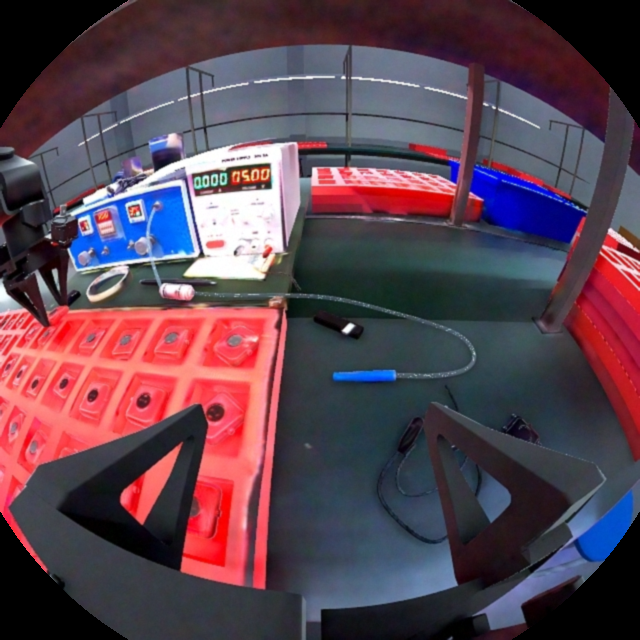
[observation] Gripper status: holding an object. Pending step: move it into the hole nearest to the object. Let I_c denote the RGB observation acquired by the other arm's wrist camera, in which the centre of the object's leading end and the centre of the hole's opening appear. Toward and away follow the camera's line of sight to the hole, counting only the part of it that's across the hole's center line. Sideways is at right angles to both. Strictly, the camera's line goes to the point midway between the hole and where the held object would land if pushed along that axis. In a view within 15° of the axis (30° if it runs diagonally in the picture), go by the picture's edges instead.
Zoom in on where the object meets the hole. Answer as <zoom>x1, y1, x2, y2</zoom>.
<zoom>20, 280, 120, 380</zoom>
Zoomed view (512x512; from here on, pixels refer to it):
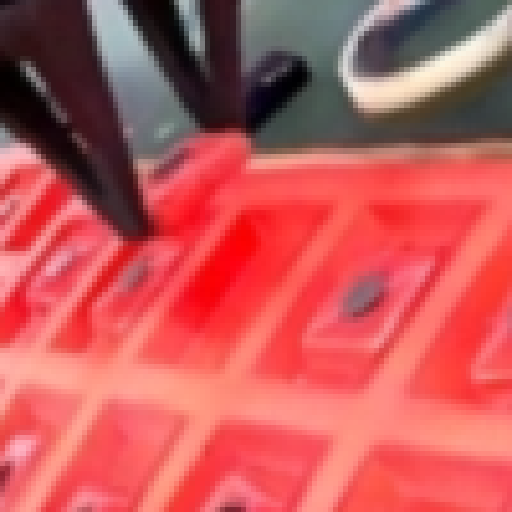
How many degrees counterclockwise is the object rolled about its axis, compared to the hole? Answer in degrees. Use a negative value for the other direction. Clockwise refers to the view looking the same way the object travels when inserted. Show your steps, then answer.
Across its bottom, its midline runs from [141, 243] to [229, 157]
Matched to the hole, that would run from [138, 243] to [232, 157]
So it's rolled about 5° counterclockwise
Answer: 5
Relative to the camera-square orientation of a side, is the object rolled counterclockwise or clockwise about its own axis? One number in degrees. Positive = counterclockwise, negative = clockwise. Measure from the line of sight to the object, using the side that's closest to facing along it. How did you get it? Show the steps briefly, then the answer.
Across its bottom, its midline runs from [141, 243] to [229, 157]
Square to the camera, that would run from [129, 239] to [242, 160]
So it's rolled about 31° counterclockwise
Answer: 31
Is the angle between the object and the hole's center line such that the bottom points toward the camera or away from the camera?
toward
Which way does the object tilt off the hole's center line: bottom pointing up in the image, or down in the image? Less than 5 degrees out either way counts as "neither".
down
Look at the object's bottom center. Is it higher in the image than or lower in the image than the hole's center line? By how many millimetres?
higher, 4.4 mm
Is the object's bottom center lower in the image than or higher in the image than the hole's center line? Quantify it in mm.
higher, 4.4 mm
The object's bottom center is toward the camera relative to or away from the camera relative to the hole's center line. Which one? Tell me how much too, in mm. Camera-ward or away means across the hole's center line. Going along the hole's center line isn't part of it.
Hard to tell from this view: probably between 7.0 mm toward and 9.0 mm away. A closer look or another angle would help.
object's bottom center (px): [186, 199]
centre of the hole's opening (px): [226, 284]
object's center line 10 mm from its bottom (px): [170, 166]
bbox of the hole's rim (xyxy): [134, 208, 325, 372]
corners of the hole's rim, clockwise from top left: [243, 209], [325, 208], [210, 372], [134, 361]
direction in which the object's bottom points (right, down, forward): [0.03, 0.83, 0.55]
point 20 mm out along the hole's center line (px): [189, 231]
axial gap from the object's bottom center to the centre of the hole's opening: 29.2 mm
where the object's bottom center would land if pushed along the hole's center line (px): [239, 278]
